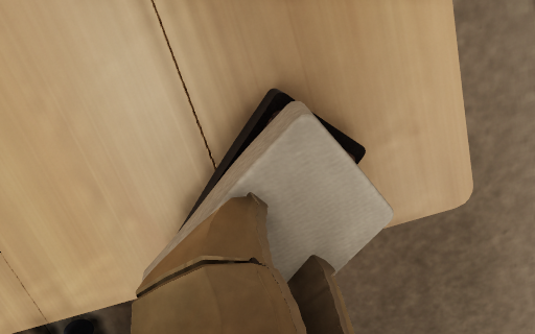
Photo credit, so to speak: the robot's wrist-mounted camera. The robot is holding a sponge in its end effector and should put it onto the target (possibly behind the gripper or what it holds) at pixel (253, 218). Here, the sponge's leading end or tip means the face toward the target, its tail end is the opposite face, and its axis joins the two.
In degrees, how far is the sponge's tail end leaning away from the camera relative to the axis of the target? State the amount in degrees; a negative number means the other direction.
8
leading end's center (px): (267, 228)
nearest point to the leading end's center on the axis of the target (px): (253, 230)
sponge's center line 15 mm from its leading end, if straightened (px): (268, 244)
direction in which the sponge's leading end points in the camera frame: [-0.16, -0.45, 0.88]
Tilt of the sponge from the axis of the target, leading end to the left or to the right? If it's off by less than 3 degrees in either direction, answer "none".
left
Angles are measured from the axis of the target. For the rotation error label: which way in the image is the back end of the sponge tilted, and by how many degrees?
Right, 8°
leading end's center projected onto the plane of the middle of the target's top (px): (266, 215)
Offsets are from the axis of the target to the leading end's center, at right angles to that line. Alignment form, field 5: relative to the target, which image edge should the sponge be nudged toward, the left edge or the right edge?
Left edge
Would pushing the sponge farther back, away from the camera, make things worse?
No
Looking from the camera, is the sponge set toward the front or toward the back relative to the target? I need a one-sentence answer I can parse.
It is set toward the front.
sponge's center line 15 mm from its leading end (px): (272, 247)
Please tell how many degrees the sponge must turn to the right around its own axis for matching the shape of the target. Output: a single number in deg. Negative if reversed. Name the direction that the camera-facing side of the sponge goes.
-6
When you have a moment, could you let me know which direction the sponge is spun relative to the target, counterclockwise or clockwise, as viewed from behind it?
Clockwise
